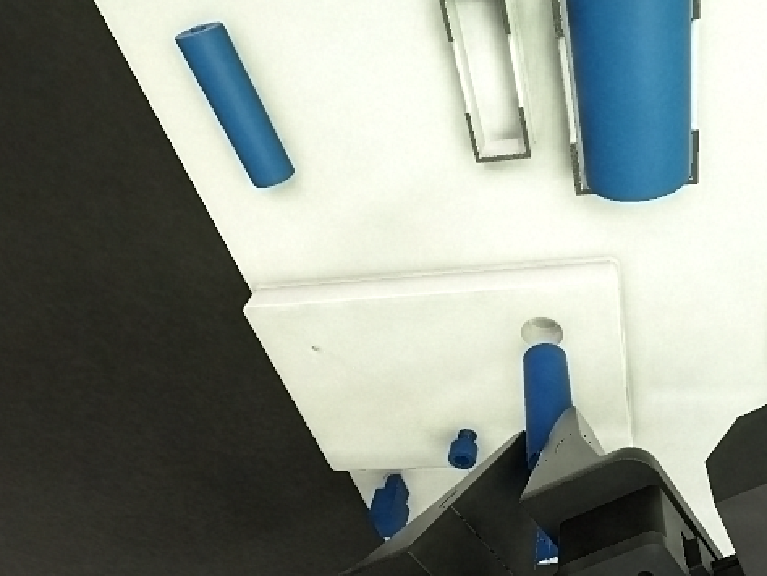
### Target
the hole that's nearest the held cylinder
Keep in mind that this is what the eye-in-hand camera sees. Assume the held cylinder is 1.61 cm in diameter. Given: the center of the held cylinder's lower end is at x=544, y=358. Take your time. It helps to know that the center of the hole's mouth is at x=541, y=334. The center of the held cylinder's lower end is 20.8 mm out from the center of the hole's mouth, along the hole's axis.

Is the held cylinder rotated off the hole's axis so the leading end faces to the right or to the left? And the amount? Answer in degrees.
Left, 7 degrees
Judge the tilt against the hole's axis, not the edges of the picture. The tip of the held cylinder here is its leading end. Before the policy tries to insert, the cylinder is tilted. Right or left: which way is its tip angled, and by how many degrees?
Left, 7 degrees
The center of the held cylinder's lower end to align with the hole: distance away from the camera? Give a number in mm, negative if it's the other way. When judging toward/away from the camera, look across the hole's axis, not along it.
6.1
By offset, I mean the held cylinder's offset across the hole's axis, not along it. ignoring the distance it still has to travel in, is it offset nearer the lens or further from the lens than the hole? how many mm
nearer the lens, 6.1 mm
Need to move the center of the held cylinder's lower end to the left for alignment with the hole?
Yes
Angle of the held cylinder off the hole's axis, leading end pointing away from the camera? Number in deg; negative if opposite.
1
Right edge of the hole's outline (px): x=563, y=336
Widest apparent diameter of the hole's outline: 42 px
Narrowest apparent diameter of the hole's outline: 32 px
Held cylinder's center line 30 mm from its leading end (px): x=549, y=419
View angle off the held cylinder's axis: 42 degrees
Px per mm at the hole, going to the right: 2.5
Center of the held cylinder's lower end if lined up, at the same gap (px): x=537, y=370
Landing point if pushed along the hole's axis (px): x=548, y=322
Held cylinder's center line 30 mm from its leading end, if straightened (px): x=538, y=420
